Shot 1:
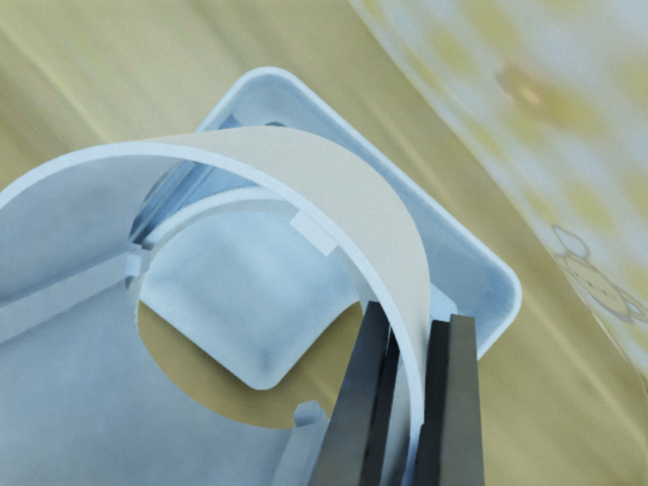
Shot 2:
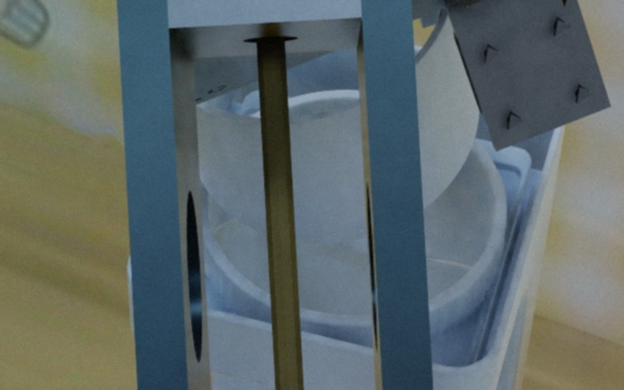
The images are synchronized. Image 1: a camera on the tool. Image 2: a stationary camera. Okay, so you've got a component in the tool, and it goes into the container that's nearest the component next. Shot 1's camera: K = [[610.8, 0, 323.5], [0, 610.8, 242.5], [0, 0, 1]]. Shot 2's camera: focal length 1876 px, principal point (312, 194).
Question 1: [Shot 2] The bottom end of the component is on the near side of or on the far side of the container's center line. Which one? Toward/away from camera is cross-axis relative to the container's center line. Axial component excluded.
Far side
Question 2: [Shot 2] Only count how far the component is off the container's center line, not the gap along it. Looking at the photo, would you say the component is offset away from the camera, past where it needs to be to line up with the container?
Yes
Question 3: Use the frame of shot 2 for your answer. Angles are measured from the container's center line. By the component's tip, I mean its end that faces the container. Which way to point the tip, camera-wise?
Toward the camera.
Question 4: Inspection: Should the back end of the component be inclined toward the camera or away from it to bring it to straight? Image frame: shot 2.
The back end should be inclined 12° away from the camera.
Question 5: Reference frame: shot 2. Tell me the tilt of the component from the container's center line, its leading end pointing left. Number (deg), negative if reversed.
-10
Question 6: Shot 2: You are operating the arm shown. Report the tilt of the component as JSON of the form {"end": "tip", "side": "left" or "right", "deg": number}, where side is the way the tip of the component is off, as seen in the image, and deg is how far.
{"end": "tip", "side": "right", "deg": 10}
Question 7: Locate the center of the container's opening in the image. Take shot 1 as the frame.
(272, 330)
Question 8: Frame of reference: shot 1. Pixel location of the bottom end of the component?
(267, 289)
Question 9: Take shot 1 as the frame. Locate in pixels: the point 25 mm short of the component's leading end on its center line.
(235, 323)
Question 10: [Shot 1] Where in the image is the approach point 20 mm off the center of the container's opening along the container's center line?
(271, 352)
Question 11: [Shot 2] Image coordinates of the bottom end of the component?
(332, 113)
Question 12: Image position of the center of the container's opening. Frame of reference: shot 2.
(356, 179)
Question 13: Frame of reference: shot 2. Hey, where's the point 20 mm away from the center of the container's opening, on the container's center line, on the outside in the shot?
(359, 130)
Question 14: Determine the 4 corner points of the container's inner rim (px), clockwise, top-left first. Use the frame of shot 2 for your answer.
(247, 12), (568, 81), (485, 376), (121, 287)
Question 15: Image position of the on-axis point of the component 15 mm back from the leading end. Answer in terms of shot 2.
(323, 84)
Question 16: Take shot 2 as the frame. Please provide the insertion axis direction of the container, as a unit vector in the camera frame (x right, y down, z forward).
[-0.02, 0.66, 0.75]
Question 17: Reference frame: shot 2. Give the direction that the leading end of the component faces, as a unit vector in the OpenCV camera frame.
[0.17, 0.49, 0.86]
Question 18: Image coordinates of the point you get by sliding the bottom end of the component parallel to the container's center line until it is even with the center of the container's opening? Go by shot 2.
(331, 145)
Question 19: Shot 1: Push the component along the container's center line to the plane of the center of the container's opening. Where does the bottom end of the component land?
(268, 279)
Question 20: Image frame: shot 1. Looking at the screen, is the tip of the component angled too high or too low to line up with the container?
Too high
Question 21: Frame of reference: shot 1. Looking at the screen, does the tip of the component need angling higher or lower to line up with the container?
Lower
